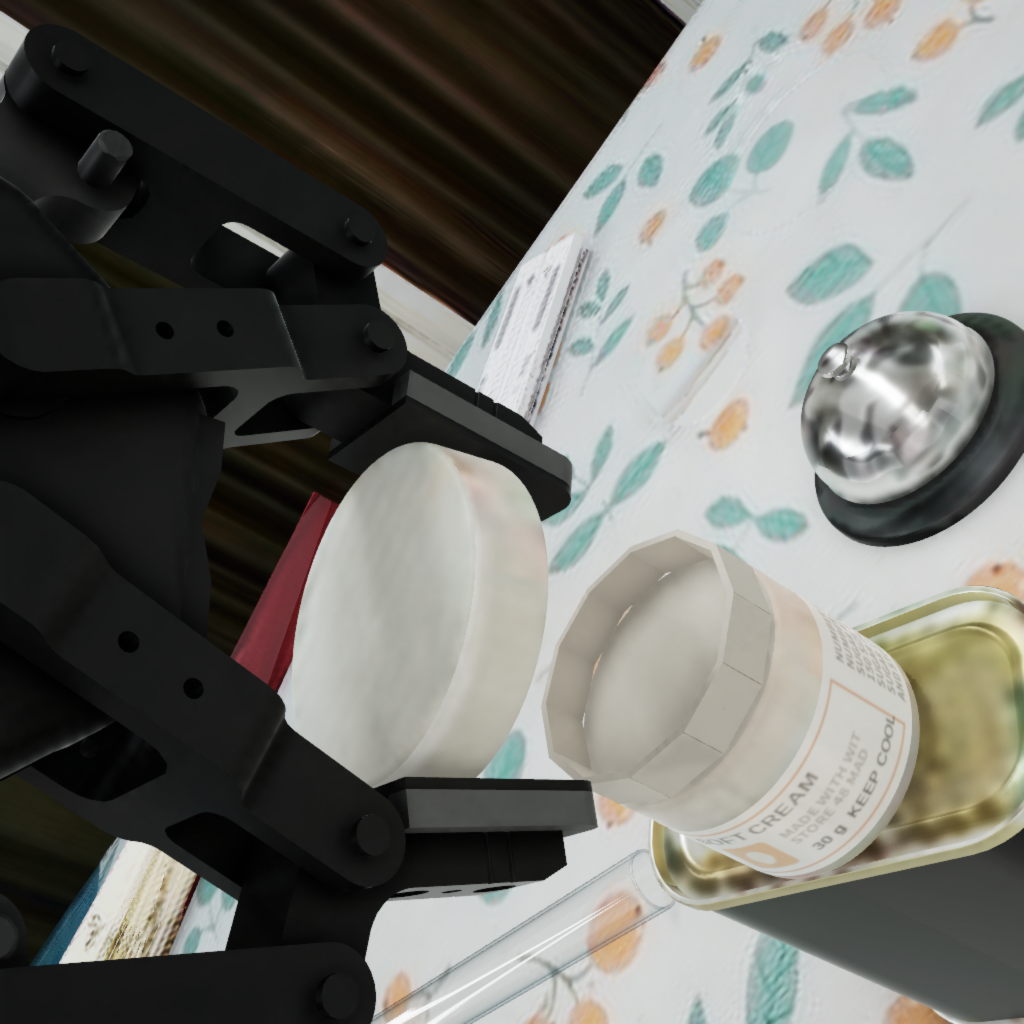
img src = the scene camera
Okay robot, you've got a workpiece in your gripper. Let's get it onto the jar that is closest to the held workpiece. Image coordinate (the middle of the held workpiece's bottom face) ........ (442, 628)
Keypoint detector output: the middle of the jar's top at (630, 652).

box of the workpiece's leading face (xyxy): [355, 460, 548, 805]
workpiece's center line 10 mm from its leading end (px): (388, 615)
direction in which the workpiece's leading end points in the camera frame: [0.80, 0.25, 0.54]
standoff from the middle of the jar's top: 37 mm
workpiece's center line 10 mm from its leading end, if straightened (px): (390, 601)
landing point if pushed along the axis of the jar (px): (614, 716)
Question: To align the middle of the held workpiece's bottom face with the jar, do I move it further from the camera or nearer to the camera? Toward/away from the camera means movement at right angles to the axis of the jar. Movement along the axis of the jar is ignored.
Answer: further
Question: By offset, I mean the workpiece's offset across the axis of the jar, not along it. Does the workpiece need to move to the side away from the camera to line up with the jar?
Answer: Yes
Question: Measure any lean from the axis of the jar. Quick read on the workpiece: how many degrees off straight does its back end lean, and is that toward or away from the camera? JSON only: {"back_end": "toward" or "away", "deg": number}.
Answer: {"back_end": "toward", "deg": 6.5}
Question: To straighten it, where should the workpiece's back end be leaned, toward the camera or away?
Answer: It should be leaned away from the camera.
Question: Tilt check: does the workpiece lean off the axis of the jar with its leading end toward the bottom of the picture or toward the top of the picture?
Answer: up
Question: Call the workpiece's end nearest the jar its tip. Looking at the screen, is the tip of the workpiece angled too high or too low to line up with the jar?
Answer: Too high
